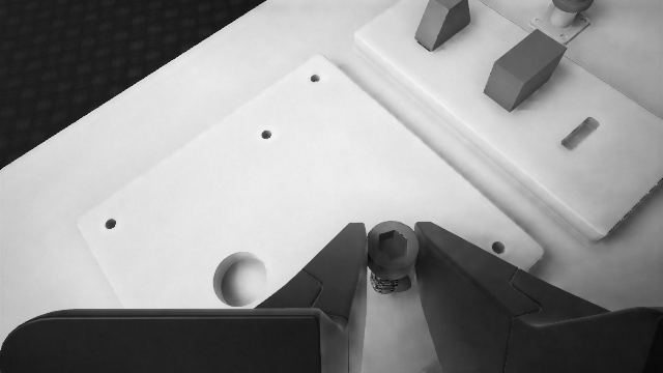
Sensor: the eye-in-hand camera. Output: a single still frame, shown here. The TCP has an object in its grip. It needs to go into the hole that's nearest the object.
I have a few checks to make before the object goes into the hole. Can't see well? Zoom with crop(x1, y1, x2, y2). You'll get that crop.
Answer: crop(330, 240, 440, 350)
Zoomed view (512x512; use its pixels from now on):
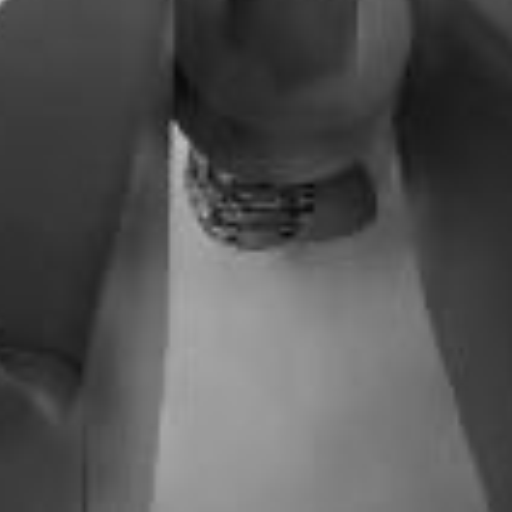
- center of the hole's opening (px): [320, 170]
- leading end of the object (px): [249, 186]
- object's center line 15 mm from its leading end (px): [269, 104]
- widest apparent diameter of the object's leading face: 133 px
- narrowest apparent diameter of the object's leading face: 123 px
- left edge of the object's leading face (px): [184, 187]
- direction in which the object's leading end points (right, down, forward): [0.03, 0.51, 0.86]
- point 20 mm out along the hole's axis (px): [341, 85]
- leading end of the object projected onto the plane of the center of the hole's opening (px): [249, 193]
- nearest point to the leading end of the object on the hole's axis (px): [322, 163]

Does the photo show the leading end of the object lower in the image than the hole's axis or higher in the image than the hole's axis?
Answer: lower

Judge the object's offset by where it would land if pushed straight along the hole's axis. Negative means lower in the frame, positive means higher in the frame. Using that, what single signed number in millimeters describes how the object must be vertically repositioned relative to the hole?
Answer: +1 mm

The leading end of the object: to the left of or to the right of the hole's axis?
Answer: left

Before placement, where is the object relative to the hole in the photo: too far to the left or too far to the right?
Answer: It's too far to the left.

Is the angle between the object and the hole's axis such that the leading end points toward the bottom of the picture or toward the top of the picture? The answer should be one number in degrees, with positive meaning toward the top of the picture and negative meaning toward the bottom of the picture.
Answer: -4.9

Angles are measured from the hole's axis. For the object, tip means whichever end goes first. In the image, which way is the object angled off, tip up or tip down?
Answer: Tip down

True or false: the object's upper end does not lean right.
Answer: false

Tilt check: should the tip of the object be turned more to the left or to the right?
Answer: right
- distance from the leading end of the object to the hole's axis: 5 mm
